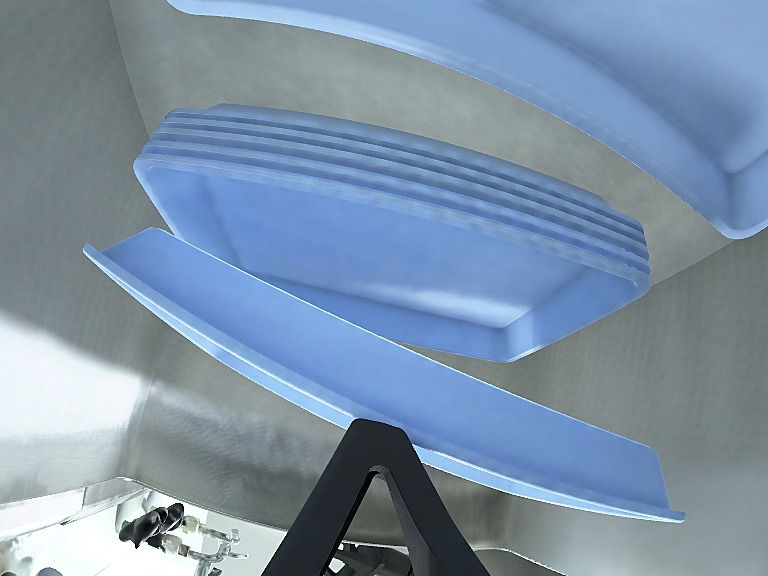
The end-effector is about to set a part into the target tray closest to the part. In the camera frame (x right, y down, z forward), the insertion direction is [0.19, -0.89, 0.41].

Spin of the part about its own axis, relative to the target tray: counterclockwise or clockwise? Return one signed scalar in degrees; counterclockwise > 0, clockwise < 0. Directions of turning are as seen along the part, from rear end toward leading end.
3

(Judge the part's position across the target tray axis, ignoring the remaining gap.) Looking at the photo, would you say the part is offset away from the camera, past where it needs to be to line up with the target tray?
No

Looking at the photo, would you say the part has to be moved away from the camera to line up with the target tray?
Yes

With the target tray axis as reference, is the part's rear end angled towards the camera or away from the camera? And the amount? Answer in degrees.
Towards, 2 degrees

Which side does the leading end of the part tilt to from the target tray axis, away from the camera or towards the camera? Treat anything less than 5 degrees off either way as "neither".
neither

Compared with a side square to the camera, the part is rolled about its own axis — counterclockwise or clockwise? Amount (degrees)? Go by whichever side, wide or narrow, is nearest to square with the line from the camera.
0 degrees

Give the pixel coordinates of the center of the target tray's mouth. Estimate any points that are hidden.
(377, 295)

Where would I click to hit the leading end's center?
(384, 384)

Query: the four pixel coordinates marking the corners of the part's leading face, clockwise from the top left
(147, 219), (665, 450), (514, 456), (242, 333)

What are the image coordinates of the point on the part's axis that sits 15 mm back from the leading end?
(373, 407)

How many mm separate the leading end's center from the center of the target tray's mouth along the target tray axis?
59 mm

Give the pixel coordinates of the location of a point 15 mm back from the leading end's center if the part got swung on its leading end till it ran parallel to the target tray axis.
(379, 409)

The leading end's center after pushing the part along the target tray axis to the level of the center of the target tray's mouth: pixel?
(402, 292)

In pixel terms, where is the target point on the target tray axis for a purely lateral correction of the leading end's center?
(359, 382)
